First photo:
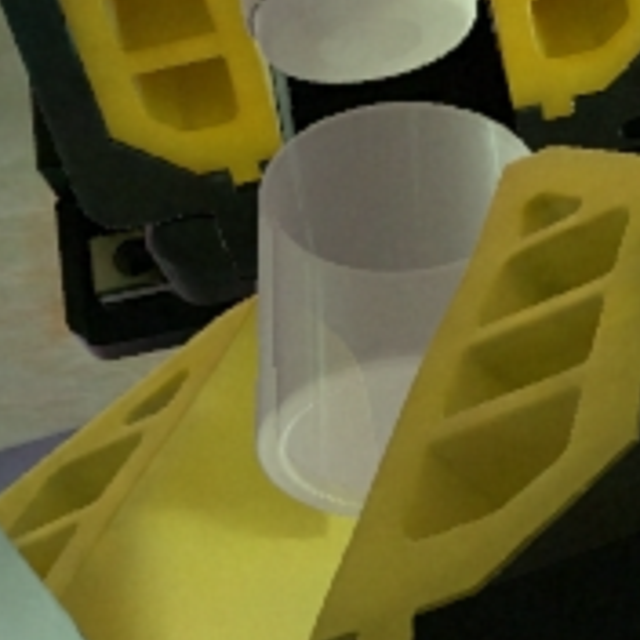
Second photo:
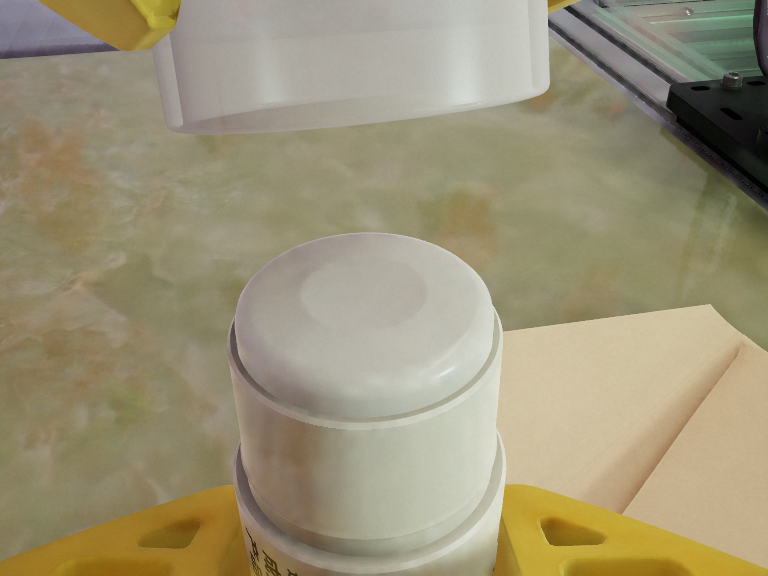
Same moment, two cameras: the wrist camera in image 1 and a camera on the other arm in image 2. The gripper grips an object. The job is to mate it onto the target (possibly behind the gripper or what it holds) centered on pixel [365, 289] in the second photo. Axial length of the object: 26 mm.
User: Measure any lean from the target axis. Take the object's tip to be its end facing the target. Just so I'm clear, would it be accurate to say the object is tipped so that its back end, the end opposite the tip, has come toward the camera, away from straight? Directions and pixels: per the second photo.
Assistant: No

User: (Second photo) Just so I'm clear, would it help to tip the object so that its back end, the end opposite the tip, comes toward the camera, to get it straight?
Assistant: Yes

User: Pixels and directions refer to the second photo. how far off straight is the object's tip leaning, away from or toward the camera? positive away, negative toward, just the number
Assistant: -18.8°

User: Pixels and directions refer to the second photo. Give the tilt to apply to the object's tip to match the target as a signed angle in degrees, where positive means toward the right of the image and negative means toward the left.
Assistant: -5.2°

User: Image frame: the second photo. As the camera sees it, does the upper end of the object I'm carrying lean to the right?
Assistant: No
